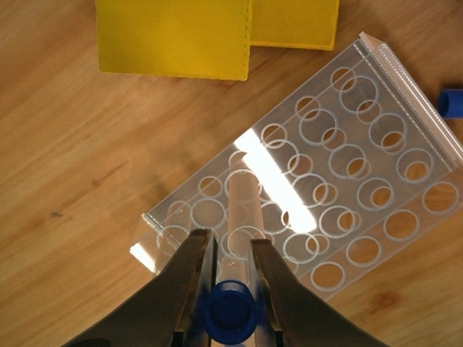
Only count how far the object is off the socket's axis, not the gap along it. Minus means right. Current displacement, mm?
5 mm
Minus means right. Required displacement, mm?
-5 mm
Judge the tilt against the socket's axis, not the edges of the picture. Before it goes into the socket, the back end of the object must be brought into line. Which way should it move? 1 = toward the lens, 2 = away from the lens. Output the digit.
2
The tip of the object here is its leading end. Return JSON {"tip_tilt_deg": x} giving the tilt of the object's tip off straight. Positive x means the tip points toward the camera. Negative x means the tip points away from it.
{"tip_tilt_deg": -21}
